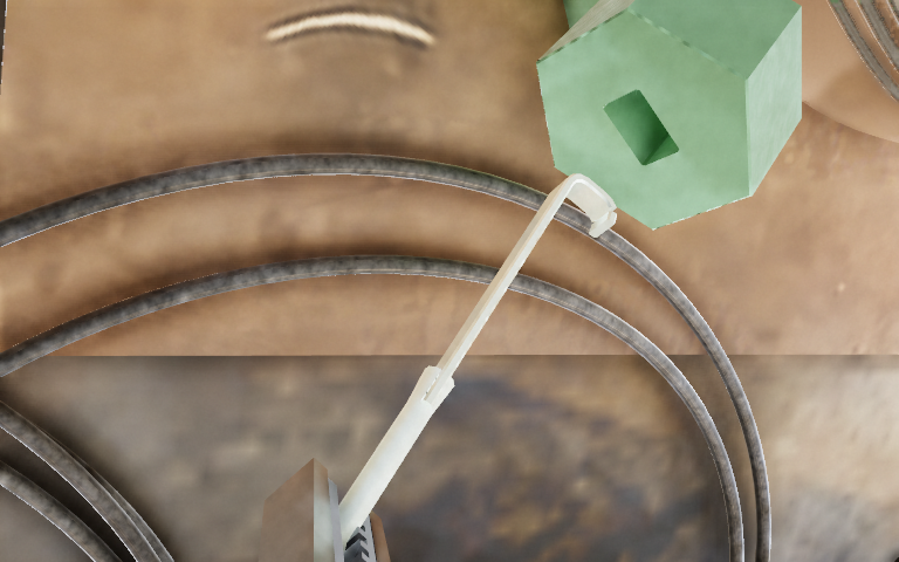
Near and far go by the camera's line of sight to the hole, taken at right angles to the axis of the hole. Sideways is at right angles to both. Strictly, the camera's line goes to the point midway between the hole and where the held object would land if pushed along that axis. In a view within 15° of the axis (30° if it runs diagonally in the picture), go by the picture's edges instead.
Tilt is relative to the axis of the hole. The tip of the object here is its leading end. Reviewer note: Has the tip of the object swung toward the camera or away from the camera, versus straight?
The tip has swung 3° toward the camera.

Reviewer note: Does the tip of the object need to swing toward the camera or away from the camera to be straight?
The tip needs to swing 3° away from the camera.

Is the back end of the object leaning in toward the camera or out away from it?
away

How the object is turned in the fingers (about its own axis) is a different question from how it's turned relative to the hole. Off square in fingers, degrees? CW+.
-15°

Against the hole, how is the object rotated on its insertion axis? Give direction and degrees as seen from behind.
Anticlockwise 13°

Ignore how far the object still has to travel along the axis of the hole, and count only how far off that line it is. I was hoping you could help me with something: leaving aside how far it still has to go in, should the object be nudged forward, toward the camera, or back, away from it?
back

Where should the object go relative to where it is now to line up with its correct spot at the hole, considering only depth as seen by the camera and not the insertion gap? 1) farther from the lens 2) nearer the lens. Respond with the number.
1

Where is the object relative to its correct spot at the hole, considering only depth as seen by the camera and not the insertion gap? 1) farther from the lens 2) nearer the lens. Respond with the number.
2

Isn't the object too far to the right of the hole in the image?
Yes

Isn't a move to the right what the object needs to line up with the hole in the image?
No

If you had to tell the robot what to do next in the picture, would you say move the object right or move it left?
I'd say move it left.

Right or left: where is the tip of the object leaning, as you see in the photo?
left
